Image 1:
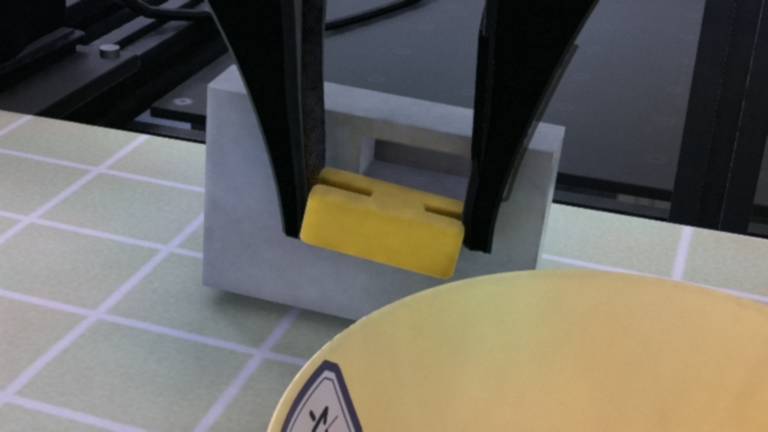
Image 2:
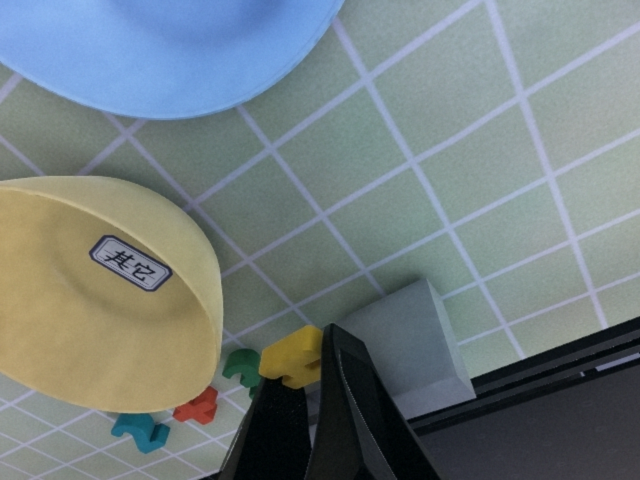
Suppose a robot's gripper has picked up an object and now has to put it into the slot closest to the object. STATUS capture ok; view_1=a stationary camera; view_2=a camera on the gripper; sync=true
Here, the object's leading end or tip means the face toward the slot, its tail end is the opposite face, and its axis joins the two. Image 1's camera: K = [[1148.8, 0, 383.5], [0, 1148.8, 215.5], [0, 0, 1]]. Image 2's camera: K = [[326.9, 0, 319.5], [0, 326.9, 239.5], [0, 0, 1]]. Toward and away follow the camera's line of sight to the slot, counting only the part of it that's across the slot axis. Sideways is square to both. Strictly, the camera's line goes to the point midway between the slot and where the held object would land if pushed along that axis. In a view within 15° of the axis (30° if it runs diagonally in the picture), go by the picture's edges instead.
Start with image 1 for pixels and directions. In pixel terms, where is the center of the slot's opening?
(430, 172)
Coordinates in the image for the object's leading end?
(390, 205)
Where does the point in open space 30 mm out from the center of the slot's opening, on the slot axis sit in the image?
(399, 225)
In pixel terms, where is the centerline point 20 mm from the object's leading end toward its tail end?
(382, 234)
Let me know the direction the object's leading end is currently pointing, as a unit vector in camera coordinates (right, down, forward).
[0.10, -0.31, 0.94]
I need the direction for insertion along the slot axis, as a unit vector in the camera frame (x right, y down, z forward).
[0.26, -0.42, 0.87]
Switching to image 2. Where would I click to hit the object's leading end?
(321, 367)
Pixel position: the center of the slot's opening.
(333, 395)
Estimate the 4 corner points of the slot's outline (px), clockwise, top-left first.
(305, 394), (363, 371), (365, 395), (303, 418)
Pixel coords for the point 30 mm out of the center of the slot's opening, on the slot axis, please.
(290, 360)
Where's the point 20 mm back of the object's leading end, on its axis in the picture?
(286, 351)
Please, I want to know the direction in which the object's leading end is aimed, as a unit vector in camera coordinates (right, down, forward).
[0.73, 0.51, 0.45]
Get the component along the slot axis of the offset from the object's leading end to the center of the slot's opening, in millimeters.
16 mm
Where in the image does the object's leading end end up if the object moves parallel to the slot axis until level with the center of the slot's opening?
(342, 386)
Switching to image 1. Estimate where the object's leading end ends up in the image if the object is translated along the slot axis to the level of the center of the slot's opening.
(407, 178)
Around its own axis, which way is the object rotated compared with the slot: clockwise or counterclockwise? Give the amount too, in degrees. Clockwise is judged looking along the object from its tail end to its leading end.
clockwise, 7 degrees
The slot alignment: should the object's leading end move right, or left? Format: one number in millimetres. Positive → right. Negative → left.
4
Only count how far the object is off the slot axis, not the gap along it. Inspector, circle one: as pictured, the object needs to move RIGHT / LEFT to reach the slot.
Right
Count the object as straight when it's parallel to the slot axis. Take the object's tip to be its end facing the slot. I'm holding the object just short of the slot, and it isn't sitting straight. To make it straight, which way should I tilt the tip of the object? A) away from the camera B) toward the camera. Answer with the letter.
B
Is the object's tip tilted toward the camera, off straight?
No.
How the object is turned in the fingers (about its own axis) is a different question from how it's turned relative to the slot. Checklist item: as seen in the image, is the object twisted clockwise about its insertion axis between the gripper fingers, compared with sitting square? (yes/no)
Yes
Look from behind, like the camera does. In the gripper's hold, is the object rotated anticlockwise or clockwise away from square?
It's rotated clockwise by 11 degrees.
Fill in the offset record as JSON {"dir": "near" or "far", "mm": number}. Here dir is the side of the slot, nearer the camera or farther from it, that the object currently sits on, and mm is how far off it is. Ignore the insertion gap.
{"dir": "far", "mm": 5}
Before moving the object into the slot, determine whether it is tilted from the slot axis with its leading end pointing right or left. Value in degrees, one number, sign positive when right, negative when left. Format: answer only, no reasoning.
-5
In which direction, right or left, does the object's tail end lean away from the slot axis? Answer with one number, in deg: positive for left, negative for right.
-5
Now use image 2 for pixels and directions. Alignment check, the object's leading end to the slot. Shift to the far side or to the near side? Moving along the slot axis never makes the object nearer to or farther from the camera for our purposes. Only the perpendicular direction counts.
far side
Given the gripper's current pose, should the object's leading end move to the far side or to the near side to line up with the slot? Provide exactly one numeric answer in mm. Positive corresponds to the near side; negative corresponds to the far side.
-2
